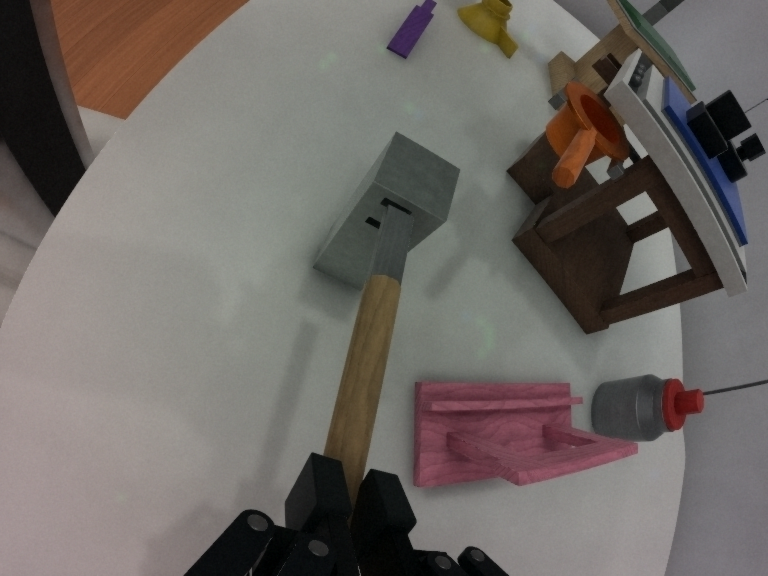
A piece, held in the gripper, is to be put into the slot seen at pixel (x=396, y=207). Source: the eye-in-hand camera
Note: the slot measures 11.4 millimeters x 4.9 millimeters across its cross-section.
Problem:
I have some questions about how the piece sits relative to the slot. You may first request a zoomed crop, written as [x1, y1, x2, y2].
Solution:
[320, 130, 470, 280]
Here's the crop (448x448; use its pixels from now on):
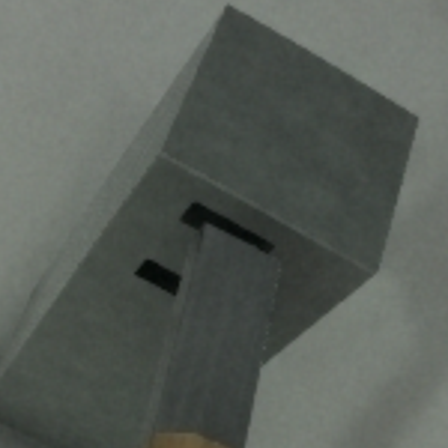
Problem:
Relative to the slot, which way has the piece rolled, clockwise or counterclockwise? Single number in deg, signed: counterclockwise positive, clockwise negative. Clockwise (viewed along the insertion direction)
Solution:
-3
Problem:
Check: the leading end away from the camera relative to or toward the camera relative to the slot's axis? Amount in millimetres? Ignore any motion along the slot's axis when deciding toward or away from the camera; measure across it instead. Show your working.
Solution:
Leading end at [236, 248], slot at [227, 232]
Gap along the axis ≈ 6.9 mm
Pushed straight in, it lands at [253, 203]
Its miss has a component of 36.9 px toward the camera
Scale that way ≈ 5.16 px/mm
Offset = 36.9 / 5.16 = 7.2 mm
=> toward, 7.2 mm
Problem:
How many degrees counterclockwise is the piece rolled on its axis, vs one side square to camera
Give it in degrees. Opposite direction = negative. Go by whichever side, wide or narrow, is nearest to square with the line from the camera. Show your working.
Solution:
Across its leading end, its midline runs from [198, 228] to [274, 267]
Square to the camera, that would run from [193, 238] to [280, 257]
So it's rolled about 22° clockwise
=> -22
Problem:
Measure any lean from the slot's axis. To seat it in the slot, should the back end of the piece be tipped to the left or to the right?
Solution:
left
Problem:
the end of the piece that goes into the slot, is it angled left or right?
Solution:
left
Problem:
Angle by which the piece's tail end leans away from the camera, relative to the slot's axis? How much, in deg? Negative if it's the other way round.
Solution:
-5
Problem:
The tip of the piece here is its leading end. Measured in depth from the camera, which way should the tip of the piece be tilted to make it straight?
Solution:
Toward the camera
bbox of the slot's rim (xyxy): [178, 200, 276, 263]
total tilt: 7 degrees
